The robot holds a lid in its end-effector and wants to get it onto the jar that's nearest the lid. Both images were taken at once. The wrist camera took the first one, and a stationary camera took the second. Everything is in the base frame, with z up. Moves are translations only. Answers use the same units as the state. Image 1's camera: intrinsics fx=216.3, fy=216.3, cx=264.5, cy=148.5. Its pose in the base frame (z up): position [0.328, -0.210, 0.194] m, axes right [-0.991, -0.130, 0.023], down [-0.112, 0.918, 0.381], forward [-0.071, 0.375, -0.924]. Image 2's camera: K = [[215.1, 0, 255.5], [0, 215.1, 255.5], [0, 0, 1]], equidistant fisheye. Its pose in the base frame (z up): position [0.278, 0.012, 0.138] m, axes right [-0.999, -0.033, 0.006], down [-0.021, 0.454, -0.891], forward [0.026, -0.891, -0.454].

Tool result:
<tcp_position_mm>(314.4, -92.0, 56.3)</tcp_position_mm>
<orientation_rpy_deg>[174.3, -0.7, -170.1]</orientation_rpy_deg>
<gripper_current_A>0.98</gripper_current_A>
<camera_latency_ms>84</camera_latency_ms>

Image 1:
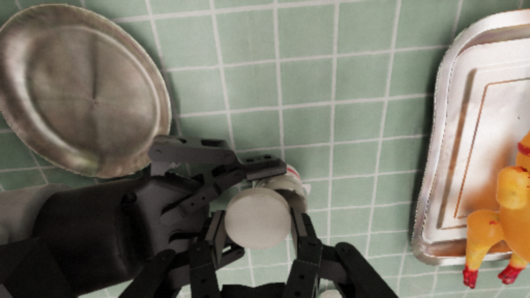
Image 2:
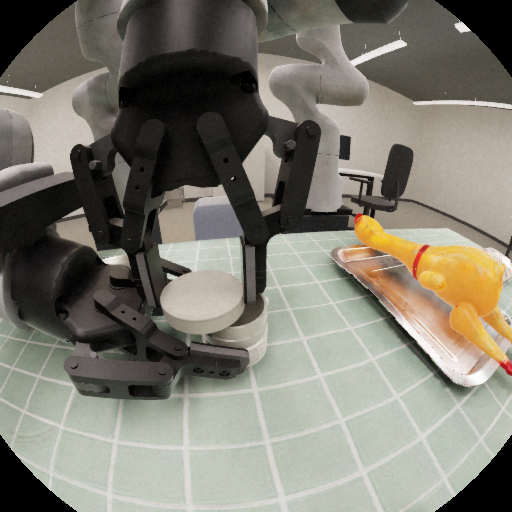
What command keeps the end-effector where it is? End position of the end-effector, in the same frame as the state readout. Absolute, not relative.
(314.4, -92.0, 56.3)

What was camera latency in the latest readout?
84 ms
